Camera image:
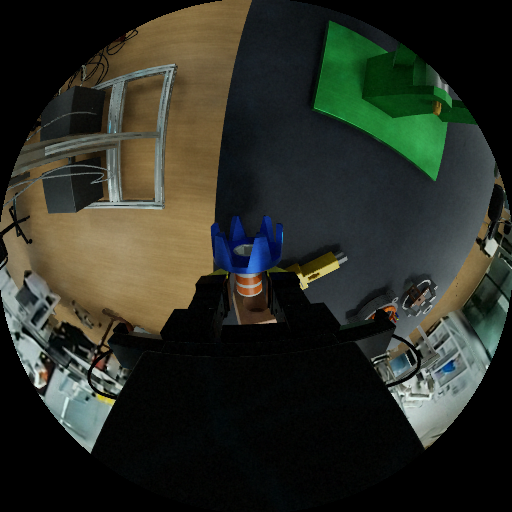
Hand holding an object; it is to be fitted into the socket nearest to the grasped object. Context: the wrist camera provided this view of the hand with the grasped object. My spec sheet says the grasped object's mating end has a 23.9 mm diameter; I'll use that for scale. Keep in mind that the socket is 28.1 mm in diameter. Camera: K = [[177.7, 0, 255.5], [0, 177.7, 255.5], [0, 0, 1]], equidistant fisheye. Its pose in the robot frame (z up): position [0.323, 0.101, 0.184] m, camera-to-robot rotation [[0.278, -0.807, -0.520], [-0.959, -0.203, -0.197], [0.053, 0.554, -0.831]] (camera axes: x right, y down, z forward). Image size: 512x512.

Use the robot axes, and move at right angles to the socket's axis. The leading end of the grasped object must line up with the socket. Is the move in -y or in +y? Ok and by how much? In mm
-y, 6.5 mm
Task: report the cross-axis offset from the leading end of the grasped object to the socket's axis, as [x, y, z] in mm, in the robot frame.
[2.0, -6.5, 1.6]
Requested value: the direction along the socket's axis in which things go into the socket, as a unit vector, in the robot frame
[-0.96, -0.29, 0.00]
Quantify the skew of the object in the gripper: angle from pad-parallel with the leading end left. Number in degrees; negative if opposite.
0
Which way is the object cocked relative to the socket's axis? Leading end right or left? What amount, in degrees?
0 degrees
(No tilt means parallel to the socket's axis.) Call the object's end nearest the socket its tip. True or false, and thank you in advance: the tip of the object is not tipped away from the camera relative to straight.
True
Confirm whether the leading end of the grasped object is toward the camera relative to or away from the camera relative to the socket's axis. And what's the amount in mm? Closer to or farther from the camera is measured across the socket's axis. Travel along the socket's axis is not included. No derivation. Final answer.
Away, 1.5 mm
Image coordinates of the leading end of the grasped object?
x=249, y=288
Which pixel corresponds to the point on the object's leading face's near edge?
x=249, y=296
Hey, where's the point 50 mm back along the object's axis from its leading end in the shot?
x=246, y=239
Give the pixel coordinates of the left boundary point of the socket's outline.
x=243, y=301
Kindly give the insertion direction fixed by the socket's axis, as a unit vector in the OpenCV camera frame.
[0.01, 0.83, 0.56]
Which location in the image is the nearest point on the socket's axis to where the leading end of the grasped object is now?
x=256, y=289
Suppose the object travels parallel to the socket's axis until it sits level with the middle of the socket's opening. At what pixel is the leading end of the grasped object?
x=250, y=300
